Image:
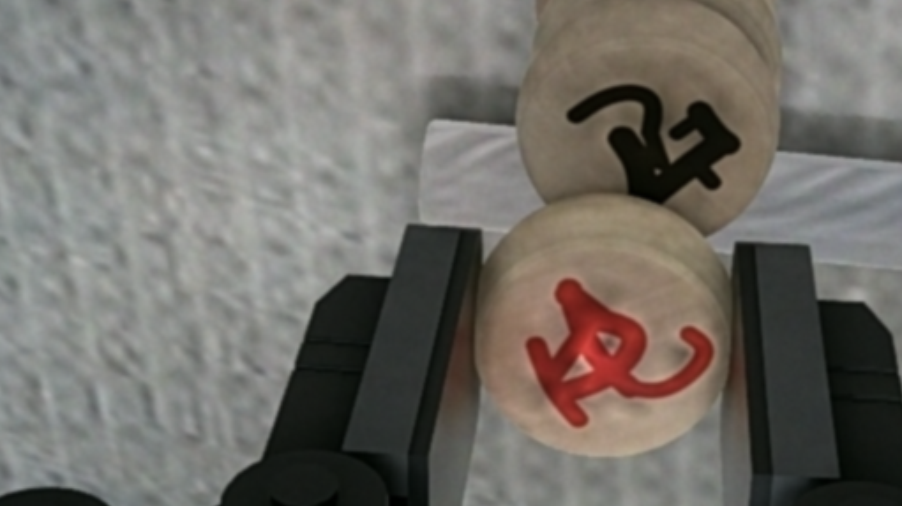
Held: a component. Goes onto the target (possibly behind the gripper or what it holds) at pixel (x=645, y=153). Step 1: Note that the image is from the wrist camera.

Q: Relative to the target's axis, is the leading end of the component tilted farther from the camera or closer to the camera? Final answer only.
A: Farther
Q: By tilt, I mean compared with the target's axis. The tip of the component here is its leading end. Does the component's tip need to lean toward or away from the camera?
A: It needs to lean toward the camera.
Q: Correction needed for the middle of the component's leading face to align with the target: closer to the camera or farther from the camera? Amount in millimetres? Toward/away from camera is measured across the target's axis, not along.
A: 14.0 mm closer
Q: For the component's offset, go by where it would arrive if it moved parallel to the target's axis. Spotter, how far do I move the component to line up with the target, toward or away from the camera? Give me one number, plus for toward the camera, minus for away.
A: +14.0 mm
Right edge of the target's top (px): x=770, y=163
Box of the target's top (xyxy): [522, 45, 771, 256]
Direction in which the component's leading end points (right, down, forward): [0.06, -0.47, 0.88]
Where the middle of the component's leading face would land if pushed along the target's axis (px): x=607, y=272
